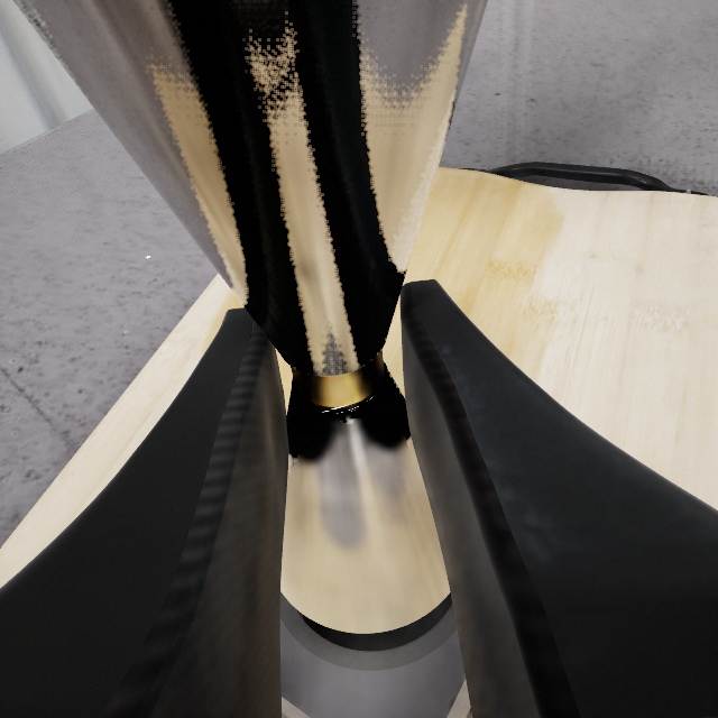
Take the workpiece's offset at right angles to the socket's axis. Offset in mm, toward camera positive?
6.2 mm
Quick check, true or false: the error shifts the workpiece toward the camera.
True
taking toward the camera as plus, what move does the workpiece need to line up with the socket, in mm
-6.2 mm
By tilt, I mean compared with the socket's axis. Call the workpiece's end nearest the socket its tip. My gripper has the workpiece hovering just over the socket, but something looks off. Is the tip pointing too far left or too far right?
Too far left.
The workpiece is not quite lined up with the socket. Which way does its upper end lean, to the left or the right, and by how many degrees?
To the right, 2°
